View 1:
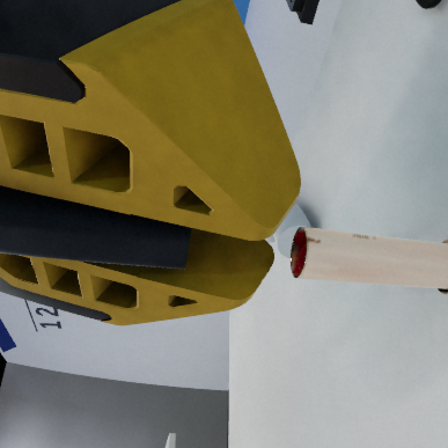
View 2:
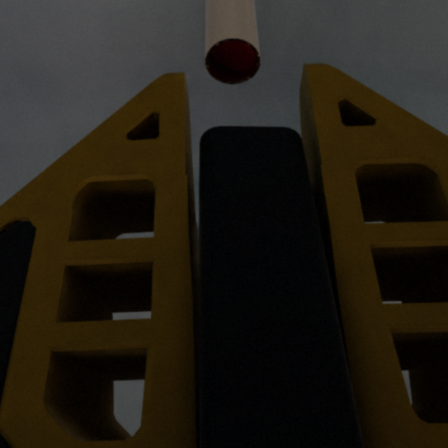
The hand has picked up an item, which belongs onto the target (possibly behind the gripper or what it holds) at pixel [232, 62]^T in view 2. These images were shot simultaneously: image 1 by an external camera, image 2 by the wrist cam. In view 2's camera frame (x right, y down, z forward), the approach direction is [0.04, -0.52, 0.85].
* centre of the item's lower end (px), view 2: (249, 167)
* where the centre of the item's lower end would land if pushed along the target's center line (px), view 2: (244, 91)
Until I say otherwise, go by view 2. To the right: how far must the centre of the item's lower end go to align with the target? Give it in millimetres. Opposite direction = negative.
-1.7
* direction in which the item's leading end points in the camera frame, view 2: [0.02, -0.49, 0.87]
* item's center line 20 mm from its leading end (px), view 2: (259, 269)
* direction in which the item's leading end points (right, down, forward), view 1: [0.99, 0.08, 0.11]
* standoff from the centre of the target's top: 19.4 mm
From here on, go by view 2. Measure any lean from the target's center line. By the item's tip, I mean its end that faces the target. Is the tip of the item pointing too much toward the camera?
No
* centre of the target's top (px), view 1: (297, 252)
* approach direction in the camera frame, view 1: [0.99, 0.12, 0.09]
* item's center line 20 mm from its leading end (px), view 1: (79, 211)
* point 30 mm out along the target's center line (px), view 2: (238, 186)
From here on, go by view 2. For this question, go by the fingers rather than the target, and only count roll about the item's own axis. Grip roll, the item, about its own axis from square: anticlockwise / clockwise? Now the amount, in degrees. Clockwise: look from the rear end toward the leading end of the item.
4 deg clockwise
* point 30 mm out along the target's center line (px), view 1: (125, 232)
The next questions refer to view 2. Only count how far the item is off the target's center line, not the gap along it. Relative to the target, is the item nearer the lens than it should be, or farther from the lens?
Farther
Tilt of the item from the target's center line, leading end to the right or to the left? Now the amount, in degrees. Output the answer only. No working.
1 deg left
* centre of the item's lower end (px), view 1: (188, 219)
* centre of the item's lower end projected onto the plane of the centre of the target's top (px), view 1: (291, 231)
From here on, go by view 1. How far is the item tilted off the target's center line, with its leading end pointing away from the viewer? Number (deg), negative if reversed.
1
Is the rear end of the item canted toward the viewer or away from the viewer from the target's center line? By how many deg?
1 deg toward
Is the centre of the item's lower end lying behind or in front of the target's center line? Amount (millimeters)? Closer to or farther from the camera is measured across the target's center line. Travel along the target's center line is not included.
5.2 mm behind
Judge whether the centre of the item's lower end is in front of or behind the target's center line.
behind
